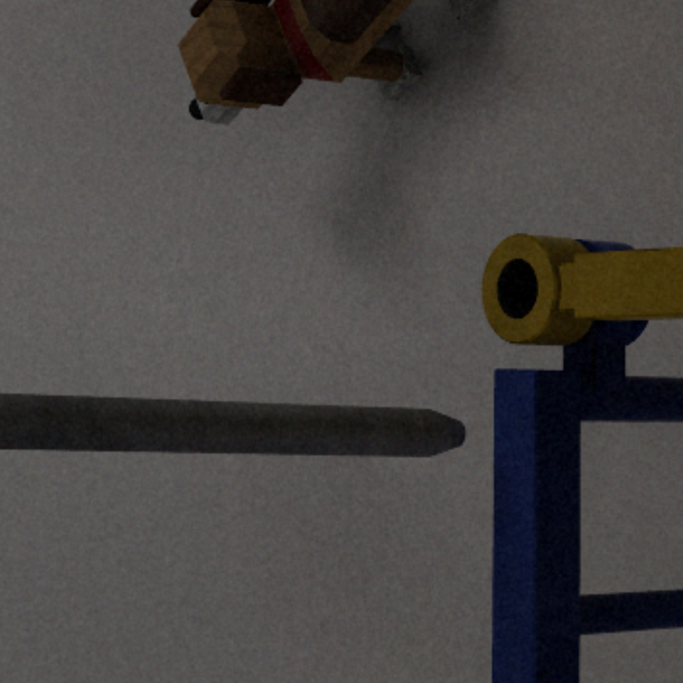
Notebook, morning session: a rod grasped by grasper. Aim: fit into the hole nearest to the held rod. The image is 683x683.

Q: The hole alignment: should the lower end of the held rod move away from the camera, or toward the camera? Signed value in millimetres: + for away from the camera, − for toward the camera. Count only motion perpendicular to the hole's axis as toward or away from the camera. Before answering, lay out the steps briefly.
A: Leading end at (456, 433), hole at (517, 288)
Gap along the axis ≈ 6.2 mm
Pushed straight in, it lands at (493, 433)
Its miss has a component of 20.9 px away from the camera
Scale that way ≈ 5.35 px/mm
Offset = 20.9 / 5.35 = 3.9 mm
So: -3.9

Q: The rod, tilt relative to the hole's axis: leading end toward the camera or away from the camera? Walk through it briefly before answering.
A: Leading end at (456, 433)
50 mm back along its center line: (126, 424)
If it were straight, that would be at (119, 432)
The difference has a component of 6.7 px toward the camera
At about 4.8 px/mm, that's 6.7 / 4.8 = 1.4 mm
Its tail end leans asin(1.4 / 50) = 2° that way, so its leading end points away from the camera
So: away

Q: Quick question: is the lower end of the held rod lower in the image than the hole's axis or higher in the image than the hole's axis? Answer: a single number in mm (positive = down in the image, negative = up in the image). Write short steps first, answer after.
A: Leading end at (456, 433), hole at (517, 288)
Gap along the axis ≈ 6.2 mm
Pushed straight in, it lands at (493, 433)
Its miss has a component of 145.5 px down in the image
Scale that way ≈ 7.92 px/mm
Offset = 145.5 / 7.92 = 18.4 mm
So: 18.4

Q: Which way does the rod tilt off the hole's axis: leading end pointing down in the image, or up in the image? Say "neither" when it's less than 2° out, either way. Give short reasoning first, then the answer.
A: Leading end at (456, 433)
50 mm back along its center line: (126, 424)
If it were straight, that would be at (119, 432)
The difference has a component of 8.7 px up in the image
At about 9.01 px/mm, that's 8.7 / 9.01 = 1.0 mm
Its tail end leans asin(1.0 / 50) = 1° that way, so its leading end points down in the image
So: neither

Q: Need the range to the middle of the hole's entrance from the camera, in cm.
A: 27.7 cm

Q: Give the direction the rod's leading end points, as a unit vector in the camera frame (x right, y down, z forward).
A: [0.80, 0.10, 0.60]

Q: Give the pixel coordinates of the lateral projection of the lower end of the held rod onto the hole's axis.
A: (480, 286)
